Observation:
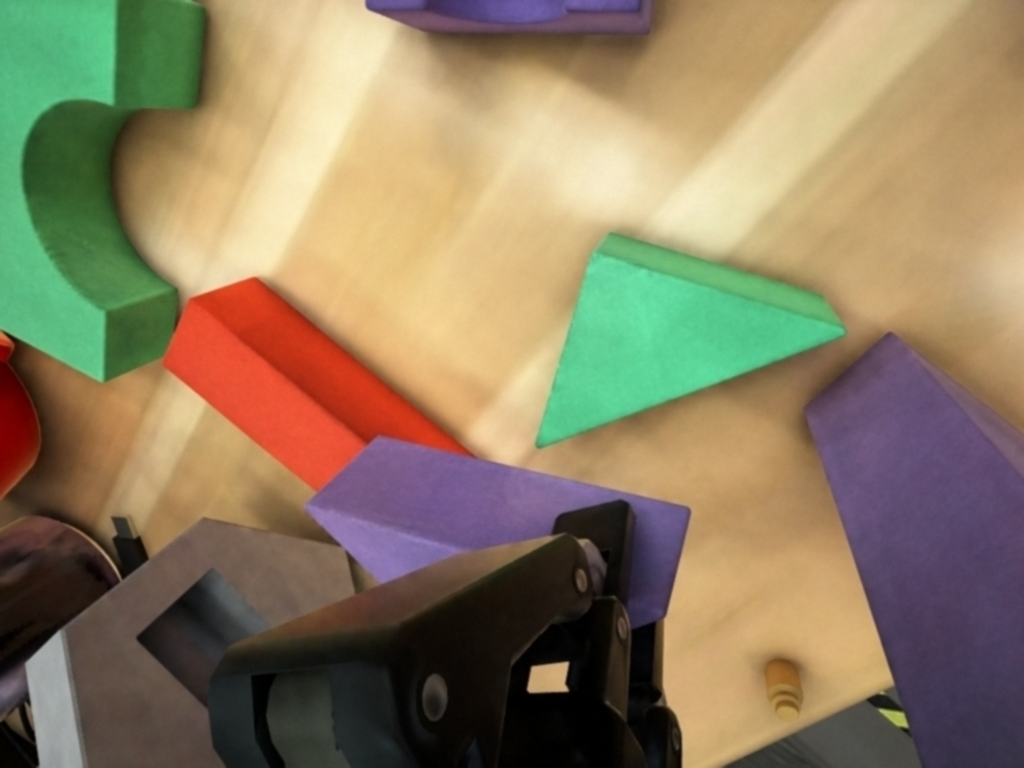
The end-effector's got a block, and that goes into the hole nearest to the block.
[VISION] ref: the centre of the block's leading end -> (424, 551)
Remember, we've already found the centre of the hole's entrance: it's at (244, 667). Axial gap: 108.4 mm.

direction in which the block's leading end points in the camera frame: [-0.61, 0.51, 0.61]
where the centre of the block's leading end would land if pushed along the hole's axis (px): (253, 660)
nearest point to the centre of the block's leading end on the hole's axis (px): (416, 558)

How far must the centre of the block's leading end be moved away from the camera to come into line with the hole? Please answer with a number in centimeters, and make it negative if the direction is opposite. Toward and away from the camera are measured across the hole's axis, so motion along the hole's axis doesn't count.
-0.46

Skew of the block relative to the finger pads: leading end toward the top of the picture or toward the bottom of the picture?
down

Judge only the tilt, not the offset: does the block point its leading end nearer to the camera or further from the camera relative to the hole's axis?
further

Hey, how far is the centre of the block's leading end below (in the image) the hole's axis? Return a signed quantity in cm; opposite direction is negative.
-0.03
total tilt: 10.3°
